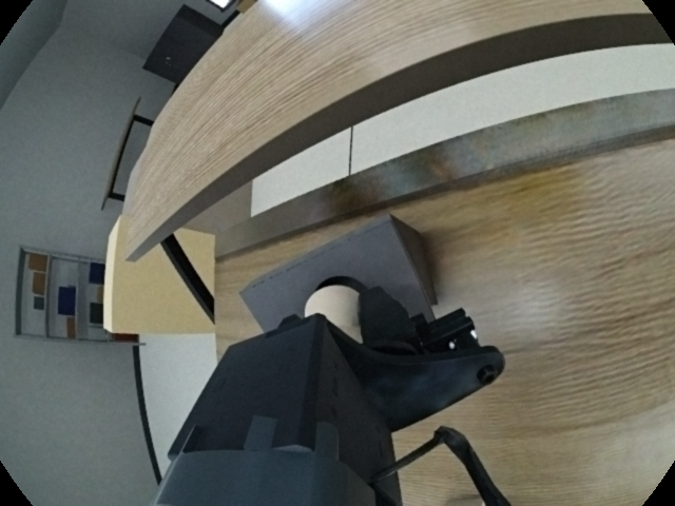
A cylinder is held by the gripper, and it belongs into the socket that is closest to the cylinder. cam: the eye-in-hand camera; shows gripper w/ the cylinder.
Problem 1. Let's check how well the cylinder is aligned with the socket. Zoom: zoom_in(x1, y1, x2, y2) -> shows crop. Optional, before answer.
zoom_in(280, 230, 400, 350)
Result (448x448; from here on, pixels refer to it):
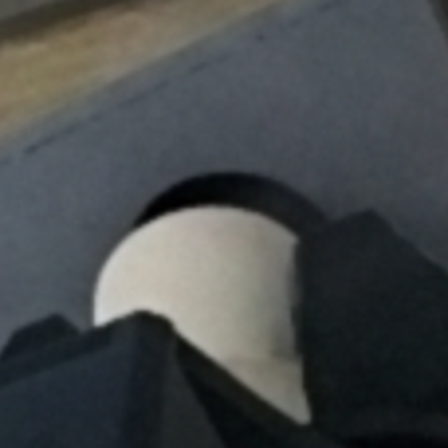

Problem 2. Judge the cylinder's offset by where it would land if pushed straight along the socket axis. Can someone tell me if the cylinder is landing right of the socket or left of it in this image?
It's landing left of it.

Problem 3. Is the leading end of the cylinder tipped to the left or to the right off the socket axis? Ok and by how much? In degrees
left, 12 deg

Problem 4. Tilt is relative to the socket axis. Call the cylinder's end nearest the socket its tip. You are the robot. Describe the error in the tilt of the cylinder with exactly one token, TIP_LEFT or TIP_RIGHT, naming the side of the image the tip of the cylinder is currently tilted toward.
TIP_LEFT

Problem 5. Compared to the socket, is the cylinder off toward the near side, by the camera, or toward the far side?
Toward the near side, 1 mm.

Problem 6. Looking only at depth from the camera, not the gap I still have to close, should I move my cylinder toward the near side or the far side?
Toward the far side.

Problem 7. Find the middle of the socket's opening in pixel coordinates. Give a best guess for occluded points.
(233, 275)

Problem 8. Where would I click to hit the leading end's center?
(208, 300)

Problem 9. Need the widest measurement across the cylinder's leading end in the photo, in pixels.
224 px

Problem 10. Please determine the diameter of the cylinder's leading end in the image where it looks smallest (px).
179 px

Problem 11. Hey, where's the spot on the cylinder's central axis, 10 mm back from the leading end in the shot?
(212, 345)

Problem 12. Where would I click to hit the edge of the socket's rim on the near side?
(263, 175)

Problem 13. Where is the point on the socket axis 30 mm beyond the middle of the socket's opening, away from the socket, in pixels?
(201, 386)

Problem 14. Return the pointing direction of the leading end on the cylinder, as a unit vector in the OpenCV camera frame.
[-0.05, -0.39, 0.92]

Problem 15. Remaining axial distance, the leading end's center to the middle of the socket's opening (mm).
12 mm

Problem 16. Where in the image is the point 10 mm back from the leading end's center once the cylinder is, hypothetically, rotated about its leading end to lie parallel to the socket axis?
(196, 337)

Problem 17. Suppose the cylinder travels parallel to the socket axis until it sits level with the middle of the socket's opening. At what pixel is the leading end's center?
(220, 263)
